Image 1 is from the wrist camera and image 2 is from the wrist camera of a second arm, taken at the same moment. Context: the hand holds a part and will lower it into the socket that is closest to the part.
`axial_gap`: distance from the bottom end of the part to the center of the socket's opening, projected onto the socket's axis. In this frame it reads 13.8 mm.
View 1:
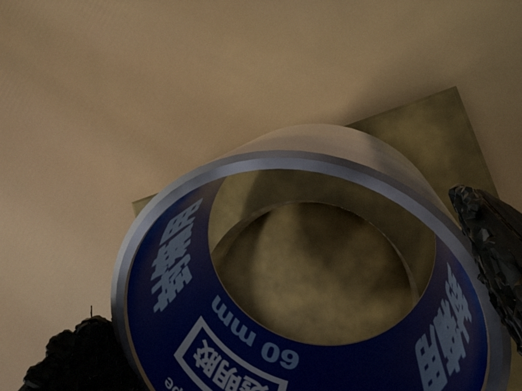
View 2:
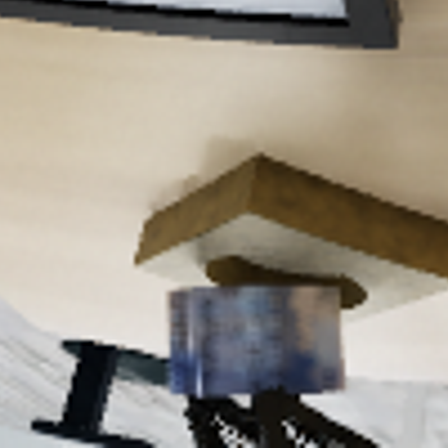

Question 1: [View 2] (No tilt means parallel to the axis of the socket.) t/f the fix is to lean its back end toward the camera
true
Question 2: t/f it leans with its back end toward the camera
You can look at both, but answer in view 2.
false
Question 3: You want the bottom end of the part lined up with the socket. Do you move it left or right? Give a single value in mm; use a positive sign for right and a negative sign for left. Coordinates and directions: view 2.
15
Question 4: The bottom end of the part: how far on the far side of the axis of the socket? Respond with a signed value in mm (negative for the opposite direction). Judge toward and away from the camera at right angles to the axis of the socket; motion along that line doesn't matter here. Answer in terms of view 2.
-22
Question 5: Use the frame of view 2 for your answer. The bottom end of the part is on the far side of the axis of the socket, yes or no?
No
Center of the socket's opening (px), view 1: (302,312)
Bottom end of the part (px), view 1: (313,247)
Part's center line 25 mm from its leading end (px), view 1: (303,282)
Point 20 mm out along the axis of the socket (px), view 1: (293,327)
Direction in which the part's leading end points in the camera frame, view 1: [0.24, -0.27, 0.93]
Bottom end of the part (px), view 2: (253,291)
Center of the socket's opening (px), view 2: (284,285)
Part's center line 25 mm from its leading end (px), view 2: (255,340)
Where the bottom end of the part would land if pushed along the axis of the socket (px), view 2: (258,267)
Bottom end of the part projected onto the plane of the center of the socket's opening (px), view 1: (317,244)
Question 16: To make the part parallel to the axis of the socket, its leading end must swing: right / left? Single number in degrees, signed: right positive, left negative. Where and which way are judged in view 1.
-1
